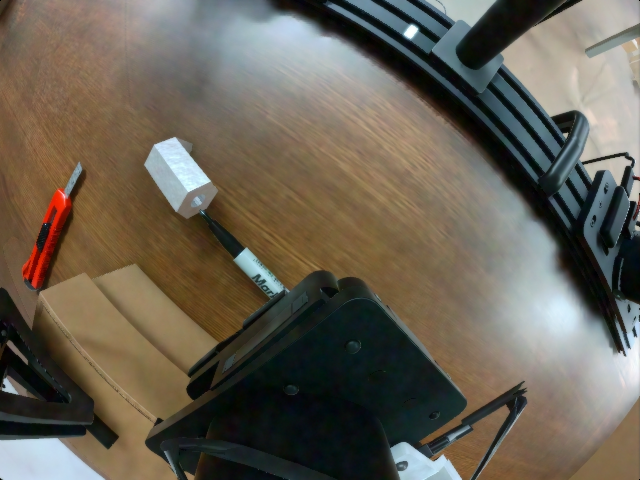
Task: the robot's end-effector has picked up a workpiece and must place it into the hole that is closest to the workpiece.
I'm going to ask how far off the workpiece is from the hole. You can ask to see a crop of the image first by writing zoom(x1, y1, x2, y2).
zoom(160, 170, 260, 270)
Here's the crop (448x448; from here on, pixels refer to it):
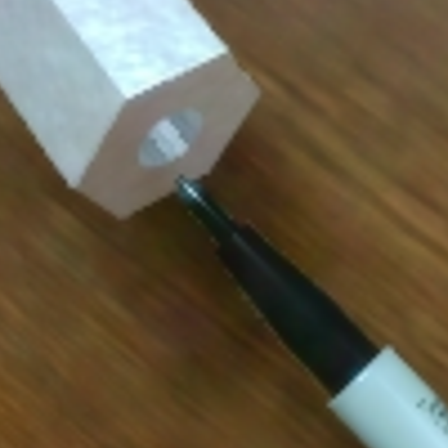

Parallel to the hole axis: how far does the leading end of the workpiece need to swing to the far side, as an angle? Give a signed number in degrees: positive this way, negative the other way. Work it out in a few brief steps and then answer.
If it were straight, the workpiece would be seen about 62° from end-on
It's seen about 80° from end-on
Its back end leans 80 - 62 = 18° to the far side, so its leading end points to the near side
=> 18

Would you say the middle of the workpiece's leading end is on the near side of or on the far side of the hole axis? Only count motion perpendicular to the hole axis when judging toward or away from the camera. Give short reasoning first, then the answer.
Leading end at (177, 176), hole at (170, 138)
Gap along the axis ≈ 6.5 mm
Pushed straight in, it lands at (150, 142)
Its miss has a component of 9.9 px to the near side
Scale that way ≈ 3.63 px/mm
Offset = 9.9 / 3.63 = 2.7 mm
=> Near side

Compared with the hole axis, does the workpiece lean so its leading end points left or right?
Left

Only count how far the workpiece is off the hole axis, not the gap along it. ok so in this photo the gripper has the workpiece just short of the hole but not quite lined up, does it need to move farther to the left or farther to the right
farther to the right

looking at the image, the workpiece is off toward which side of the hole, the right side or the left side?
the left side
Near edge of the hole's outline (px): (159, 123)
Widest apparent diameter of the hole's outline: 78 px
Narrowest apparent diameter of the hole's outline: 37 px
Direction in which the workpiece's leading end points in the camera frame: [-0.66, -0.73, -0.19]
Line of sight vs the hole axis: 61°
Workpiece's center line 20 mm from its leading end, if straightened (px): (265, 288)
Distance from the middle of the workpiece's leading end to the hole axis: 3.6 mm
